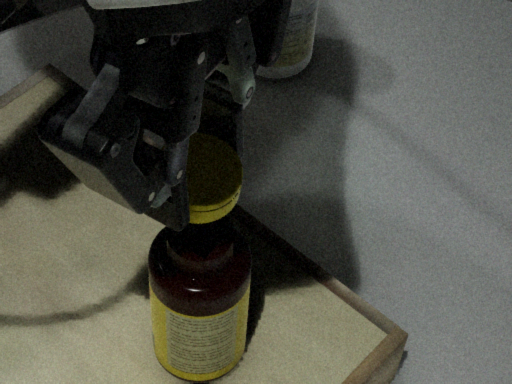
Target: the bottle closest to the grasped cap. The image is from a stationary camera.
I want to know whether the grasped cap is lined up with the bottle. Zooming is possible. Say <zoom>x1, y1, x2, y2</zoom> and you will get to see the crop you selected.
<zoom>120, 120, 280, 280</zoom>
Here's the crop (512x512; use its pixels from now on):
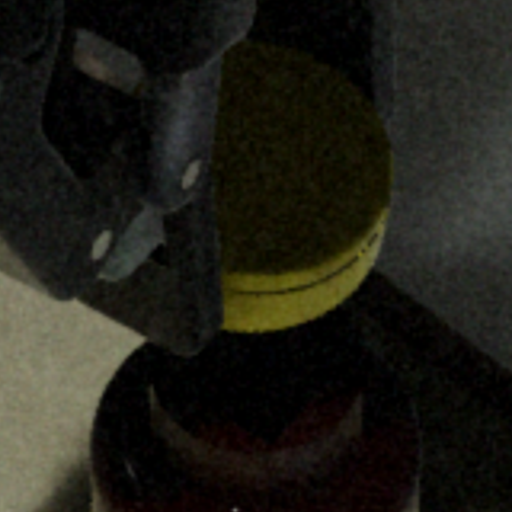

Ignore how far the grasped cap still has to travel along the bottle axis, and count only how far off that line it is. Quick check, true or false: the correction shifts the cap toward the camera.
True

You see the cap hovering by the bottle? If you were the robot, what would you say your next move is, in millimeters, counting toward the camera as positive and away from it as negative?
+3.1 mm

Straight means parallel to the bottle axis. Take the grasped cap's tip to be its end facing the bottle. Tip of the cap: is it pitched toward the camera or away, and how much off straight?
Away, 6°

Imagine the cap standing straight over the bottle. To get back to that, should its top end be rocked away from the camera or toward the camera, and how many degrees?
Away from the camera, 6 degrees.

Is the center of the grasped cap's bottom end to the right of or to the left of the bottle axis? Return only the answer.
left

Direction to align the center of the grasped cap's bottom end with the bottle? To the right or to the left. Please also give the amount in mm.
2.3 mm right
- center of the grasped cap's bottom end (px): (242, 209)
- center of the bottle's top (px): (257, 362)
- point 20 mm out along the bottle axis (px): (258, 282)
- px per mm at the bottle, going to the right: 6.8
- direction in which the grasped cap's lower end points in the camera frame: [-0.15, 0.52, 0.84]

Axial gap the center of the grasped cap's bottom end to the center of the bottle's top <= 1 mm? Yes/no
no
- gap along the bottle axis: 33.2 mm
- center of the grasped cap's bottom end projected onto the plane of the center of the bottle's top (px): (241, 345)
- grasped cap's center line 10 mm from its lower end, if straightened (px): (242, 165)
